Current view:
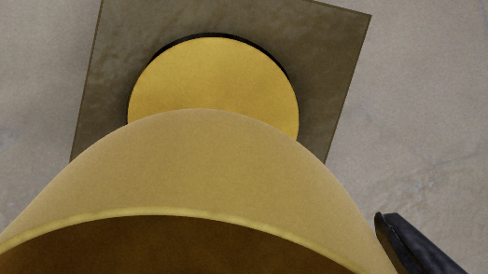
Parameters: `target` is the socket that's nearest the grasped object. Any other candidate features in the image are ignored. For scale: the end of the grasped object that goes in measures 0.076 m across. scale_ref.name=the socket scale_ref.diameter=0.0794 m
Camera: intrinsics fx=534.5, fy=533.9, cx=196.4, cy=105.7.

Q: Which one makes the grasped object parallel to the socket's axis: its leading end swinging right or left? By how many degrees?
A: 1° right
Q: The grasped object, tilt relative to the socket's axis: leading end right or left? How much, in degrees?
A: 1° left
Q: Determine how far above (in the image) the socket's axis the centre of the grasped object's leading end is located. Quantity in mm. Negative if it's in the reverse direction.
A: 0.4
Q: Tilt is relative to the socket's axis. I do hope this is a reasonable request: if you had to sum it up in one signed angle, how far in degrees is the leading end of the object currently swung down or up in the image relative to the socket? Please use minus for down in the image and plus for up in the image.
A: +3°
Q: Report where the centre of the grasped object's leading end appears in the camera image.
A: [212, 121]
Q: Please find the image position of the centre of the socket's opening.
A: [211, 120]
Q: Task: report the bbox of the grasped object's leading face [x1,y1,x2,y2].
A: [128, 37, 297, 198]
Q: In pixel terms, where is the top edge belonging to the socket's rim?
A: [212, 32]
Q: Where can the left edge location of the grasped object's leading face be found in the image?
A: [128, 120]
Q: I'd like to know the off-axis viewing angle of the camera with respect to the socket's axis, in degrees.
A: 14
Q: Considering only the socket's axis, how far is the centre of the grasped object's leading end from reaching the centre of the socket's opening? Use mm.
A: Unclear when looking along the axis: probably 0 to 15 mm. A look from the side would help.
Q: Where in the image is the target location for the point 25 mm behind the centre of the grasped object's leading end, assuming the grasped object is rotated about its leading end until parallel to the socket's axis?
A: [209, 136]
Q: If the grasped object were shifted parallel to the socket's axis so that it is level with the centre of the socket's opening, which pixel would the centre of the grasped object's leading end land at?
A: [213, 119]
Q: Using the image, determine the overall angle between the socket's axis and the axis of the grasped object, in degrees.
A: 4
